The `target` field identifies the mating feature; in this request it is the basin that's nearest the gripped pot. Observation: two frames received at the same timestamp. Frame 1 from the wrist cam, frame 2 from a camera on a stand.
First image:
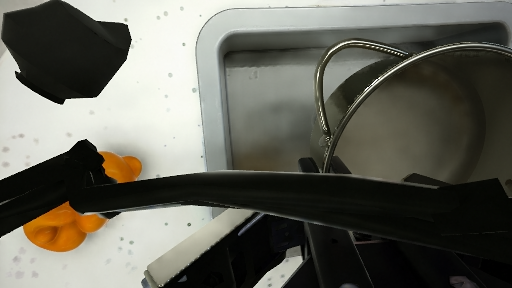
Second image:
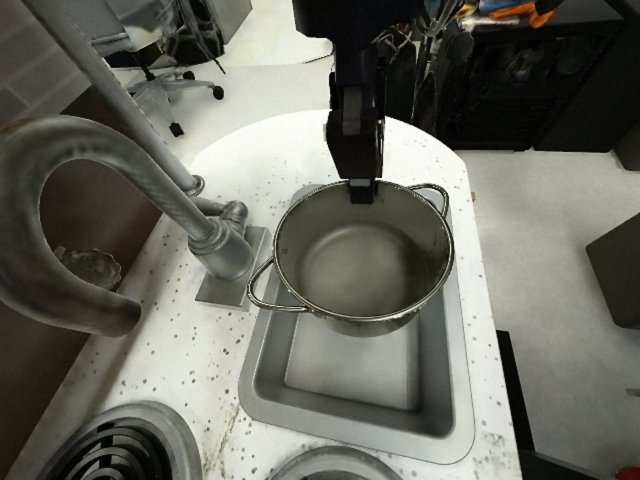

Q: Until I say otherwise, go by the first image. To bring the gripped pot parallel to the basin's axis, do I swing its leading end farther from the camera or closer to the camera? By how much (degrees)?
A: 5.6° closer
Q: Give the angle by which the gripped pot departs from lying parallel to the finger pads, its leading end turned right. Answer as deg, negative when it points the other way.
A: -4.0
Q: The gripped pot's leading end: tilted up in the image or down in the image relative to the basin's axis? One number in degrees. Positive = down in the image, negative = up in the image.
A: -5.0
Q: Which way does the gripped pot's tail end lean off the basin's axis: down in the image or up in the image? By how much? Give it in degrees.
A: 5.0° down
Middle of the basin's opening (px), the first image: (373, 137)
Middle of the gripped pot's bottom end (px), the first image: (387, 141)
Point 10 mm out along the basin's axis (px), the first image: (381, 140)
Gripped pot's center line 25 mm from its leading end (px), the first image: (407, 152)
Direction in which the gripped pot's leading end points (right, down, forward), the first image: [-0.07, -0.29, 0.95]
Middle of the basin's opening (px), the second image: (358, 281)
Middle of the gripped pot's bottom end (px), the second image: (359, 275)
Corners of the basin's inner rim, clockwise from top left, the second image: (303, 191), (436, 197), (456, 443), (248, 397)
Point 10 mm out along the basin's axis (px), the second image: (358, 277)
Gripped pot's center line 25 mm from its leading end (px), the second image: (359, 261)
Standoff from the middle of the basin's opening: 0.0165 m
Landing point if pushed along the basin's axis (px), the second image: (359, 282)
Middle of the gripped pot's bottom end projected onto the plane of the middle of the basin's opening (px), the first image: (374, 136)
